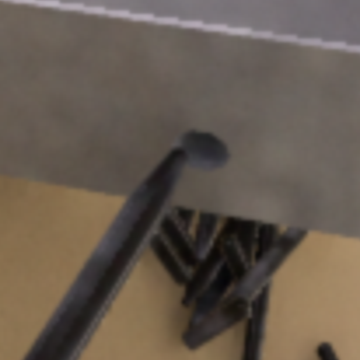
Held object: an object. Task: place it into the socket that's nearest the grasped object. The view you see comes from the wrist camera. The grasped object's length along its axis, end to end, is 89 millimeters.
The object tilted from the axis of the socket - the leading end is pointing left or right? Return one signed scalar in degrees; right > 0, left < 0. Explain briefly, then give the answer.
Leading end at (182, 150)
20 mm back along its center line: (94, 289)
If it were straight, that would be at (140, 295)
The difference has a component of 46.5 px left
At about 9.53 px/mm, that's 46.5 / 9.53 = 4.9 mm
Its back end leans asin(4.9 / 20) = 14° that way, so its leading end points right
So: 14
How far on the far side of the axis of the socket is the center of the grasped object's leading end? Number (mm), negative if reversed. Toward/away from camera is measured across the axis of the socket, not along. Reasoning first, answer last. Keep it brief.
Leading end at (182, 150), socket at (201, 151)
Gap along the axis ≈ 1.3 mm
Pushed straight in, it lands at (184, 142)
Its miss has a component of 4.0 px to the near side
Scale that way ≈ 5.41 px/mm
Offset = 4.0 / 5.41 = 0.7 mm
So: -0.7
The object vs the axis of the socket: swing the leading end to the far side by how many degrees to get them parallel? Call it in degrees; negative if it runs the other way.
9
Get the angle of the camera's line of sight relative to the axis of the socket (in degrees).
51
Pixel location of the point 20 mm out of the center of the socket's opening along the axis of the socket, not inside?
(162, 294)
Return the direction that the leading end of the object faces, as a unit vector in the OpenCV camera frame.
[0.48, -0.67, 0.57]
